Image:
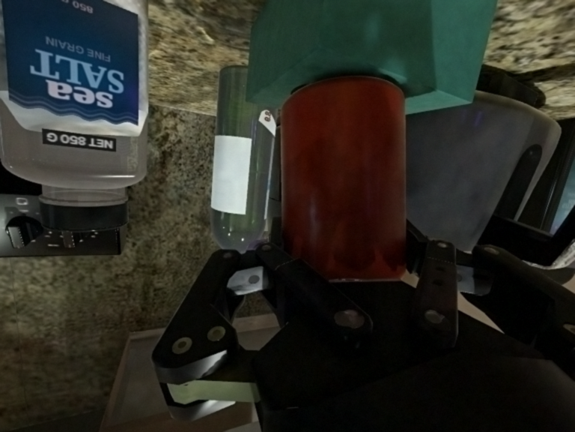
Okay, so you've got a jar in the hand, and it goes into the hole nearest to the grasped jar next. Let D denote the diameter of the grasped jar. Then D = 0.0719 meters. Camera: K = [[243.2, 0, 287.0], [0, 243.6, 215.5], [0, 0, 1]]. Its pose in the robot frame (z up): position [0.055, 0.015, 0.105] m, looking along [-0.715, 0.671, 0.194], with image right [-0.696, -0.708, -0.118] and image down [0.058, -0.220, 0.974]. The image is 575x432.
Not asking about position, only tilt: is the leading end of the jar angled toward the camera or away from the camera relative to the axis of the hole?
Away
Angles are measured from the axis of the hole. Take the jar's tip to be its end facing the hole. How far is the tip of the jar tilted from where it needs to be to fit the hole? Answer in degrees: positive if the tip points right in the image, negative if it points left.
-9°
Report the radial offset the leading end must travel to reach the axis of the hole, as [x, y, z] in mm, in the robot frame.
[-19.8, 11.5, 0.0]
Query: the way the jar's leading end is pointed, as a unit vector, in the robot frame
[-0.03, 0.22, -0.98]
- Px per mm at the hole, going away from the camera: 0.4
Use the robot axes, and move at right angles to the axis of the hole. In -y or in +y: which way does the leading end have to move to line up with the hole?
+y
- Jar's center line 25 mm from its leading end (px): (339,146)
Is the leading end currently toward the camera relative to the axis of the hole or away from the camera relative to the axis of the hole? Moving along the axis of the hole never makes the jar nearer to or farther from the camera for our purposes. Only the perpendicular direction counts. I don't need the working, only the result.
Toward
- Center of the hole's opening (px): (342,100)
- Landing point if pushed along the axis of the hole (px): (341,89)
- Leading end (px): (339,105)
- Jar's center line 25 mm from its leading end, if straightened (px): (333,147)
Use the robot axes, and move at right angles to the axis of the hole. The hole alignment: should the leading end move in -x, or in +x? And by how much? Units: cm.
1.98 cm -x
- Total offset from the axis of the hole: 2.29 cm
